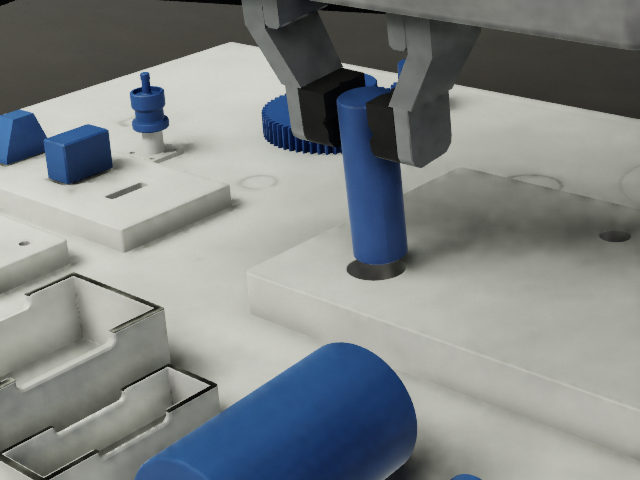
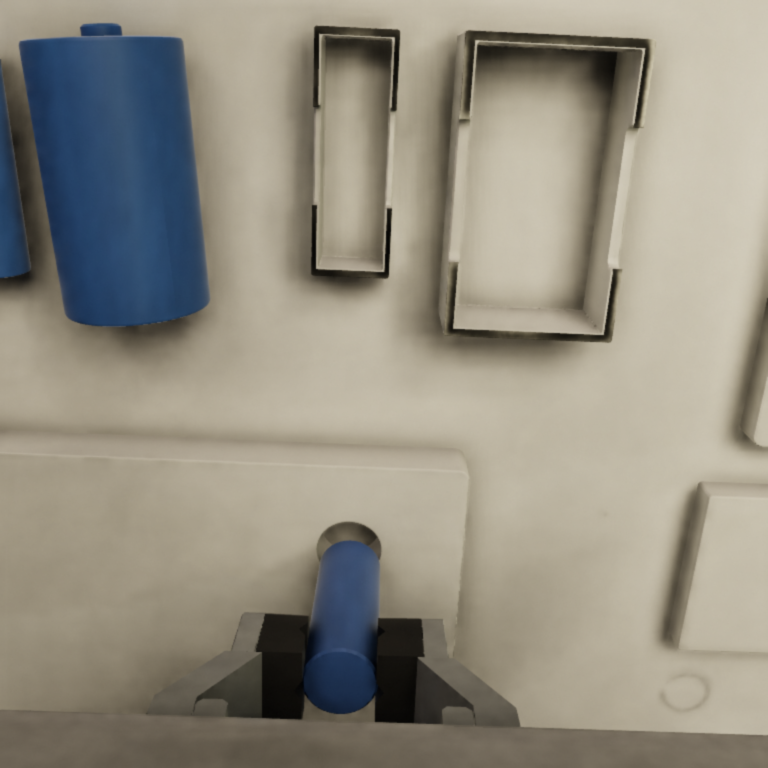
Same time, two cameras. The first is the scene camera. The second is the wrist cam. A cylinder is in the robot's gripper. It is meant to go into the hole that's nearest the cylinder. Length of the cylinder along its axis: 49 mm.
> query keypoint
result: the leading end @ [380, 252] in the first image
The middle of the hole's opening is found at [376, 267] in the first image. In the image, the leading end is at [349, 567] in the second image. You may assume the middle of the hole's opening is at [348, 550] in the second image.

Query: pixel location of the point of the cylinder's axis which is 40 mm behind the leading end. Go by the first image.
[367, 126]
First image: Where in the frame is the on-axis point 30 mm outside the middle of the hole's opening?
[372, 170]
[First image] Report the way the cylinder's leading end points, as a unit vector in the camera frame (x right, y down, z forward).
[0.11, 0.88, 0.46]
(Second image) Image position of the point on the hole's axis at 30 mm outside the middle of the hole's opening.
[343, 621]
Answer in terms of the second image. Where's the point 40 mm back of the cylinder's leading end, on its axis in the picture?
[342, 657]
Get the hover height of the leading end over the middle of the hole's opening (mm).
3.6 mm
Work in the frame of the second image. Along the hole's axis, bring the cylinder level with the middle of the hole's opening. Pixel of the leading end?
[350, 559]
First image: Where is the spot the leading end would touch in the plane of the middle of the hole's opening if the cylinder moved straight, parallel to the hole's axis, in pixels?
[381, 263]
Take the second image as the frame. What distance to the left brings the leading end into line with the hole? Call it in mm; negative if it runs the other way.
0.6
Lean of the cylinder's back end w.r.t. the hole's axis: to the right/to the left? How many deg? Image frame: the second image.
Left, 1°
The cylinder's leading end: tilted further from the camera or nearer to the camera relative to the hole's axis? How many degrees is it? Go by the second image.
Further, 5°
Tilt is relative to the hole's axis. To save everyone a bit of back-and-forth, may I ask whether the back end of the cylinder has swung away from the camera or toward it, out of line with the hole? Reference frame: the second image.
Toward
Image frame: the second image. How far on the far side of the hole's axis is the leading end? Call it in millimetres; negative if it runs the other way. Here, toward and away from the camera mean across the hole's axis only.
2.7
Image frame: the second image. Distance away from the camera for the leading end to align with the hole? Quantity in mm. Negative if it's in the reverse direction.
-2.7
